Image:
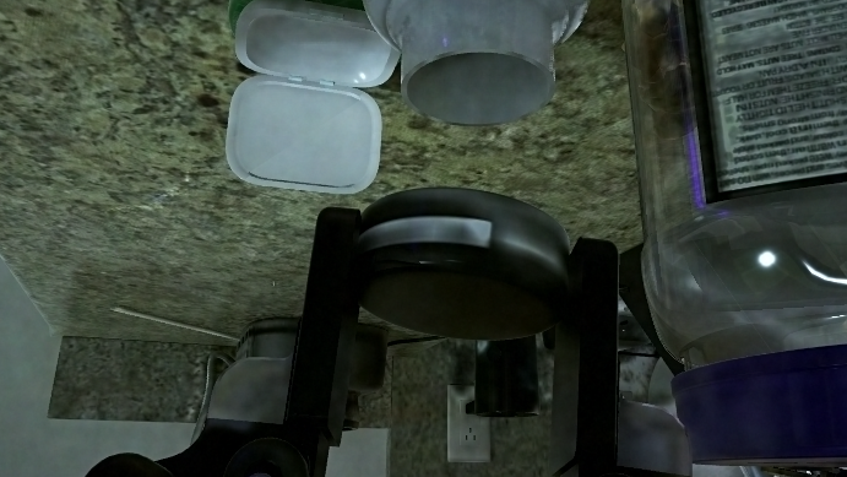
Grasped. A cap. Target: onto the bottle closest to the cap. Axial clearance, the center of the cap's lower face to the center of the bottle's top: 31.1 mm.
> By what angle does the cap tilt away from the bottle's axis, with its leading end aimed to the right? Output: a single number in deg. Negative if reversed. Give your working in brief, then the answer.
Leading end at (463, 236)
10 mm back along its center line: (457, 285)
If it were straight, that would be at (463, 287)
The difference has a component of 5.8 px to the left
At about 5.4 px/mm, that's 5.8 / 5.4 = 1.1 mm
Its back end leans asin(1.1 / 10) = 6° that way, so its leading end points to the right
=> +6
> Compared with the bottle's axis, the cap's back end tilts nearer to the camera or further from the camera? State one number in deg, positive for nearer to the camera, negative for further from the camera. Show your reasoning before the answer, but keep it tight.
Leading end at (463, 236)
10 mm back along its center line: (457, 285)
If it were straight, that would be at (463, 287)
The difference has a component of 1.5 px nearer to the camera
At about 1.35 px/mm, that's 1.5 / 1.35 = 1.1 mm
Its back end leans asin(1.1 / 10) = 6° that way, so its leading end points further from the camera
=> +6
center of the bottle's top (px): (477, 91)
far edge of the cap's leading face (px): (463, 275)
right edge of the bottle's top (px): (555, 90)
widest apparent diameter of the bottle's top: 155 px
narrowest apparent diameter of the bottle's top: 78 px
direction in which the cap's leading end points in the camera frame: [0.12, -0.88, 0.45]
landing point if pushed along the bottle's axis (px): (462, 92)
